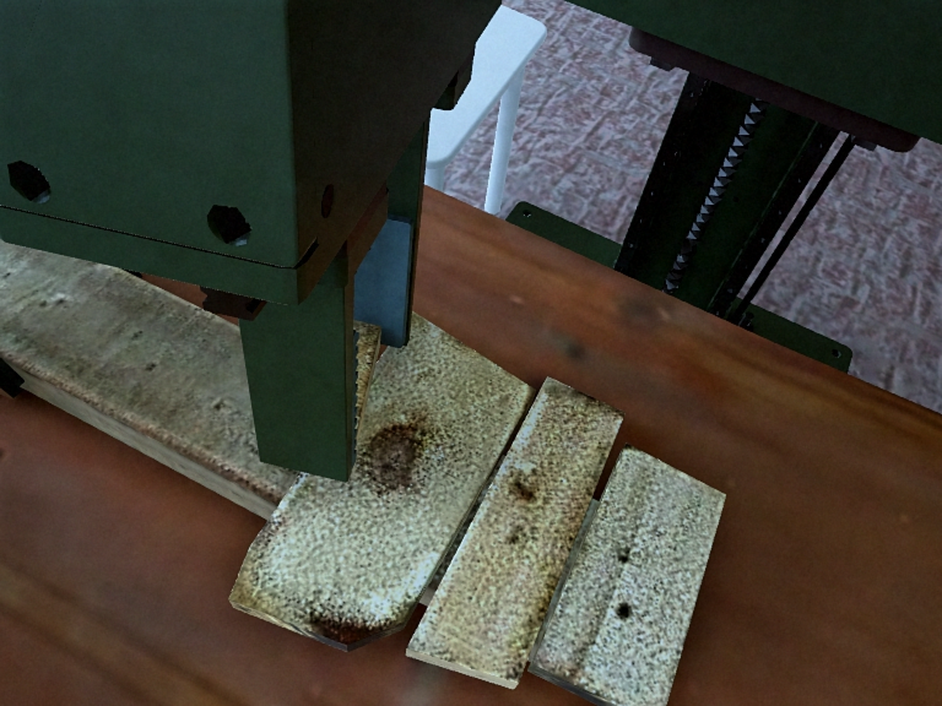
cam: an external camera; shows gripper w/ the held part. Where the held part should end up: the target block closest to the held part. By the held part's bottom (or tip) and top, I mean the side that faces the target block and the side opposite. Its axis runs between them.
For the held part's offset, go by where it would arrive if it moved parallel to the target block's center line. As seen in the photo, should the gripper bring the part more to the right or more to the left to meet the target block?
It should bring it more to the right.
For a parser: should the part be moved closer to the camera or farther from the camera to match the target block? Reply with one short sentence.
It should be moved closer to the camera.
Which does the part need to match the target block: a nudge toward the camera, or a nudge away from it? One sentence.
It needs a nudge toward the camera.
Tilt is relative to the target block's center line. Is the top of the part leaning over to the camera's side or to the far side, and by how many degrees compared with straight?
To the far side, 14 degrees.
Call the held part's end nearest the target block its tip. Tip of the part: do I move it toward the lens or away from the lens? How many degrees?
Away from the lens, 14°
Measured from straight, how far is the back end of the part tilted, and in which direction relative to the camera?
14°, away from the camera
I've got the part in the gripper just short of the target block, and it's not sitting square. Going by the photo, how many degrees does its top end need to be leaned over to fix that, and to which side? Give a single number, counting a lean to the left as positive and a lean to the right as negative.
4°
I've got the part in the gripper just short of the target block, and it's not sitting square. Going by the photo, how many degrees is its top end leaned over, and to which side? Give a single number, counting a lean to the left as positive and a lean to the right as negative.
-4°
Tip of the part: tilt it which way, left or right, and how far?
4° to the right
